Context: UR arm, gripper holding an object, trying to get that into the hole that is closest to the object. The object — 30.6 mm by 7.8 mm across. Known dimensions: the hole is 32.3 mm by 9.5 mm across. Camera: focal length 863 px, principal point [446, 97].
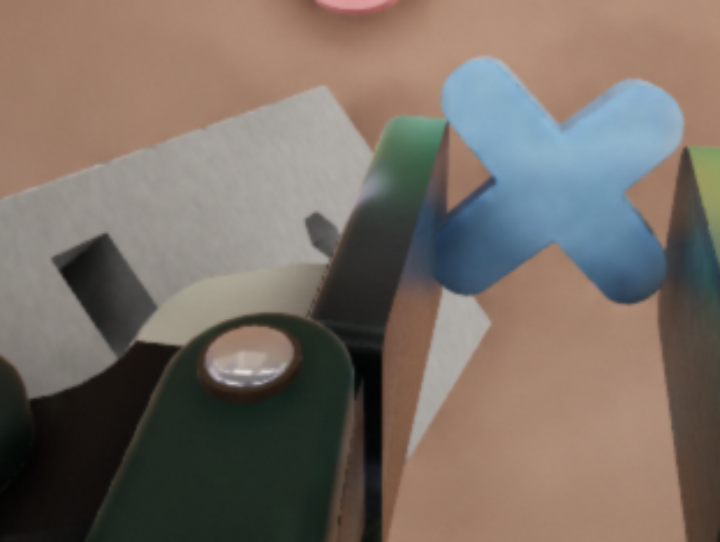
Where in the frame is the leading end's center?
[440, 271]

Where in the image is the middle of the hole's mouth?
[156, 358]

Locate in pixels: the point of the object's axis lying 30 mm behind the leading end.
[654, 88]

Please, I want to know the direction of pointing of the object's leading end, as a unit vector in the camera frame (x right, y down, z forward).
[-0.74, 0.66, 0.13]

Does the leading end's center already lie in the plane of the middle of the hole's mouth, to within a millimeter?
No

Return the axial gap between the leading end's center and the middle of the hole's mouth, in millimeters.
34.2 mm

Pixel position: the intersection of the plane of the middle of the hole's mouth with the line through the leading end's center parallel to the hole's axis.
[228, 407]

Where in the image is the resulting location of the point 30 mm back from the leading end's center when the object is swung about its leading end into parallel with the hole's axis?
[676, 121]

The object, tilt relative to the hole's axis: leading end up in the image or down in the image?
Down

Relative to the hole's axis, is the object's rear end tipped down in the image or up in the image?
Up

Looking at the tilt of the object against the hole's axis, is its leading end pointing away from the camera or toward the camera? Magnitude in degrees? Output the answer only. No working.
Toward, 11°

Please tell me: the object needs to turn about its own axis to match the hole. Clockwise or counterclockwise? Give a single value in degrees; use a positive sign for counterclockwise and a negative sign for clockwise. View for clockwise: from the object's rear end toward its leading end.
-4

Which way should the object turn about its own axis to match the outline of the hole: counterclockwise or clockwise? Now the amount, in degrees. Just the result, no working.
Clockwise, 4°

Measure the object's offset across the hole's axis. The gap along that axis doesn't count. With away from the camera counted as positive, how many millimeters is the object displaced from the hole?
5.8 mm

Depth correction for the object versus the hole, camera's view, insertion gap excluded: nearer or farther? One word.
nearer
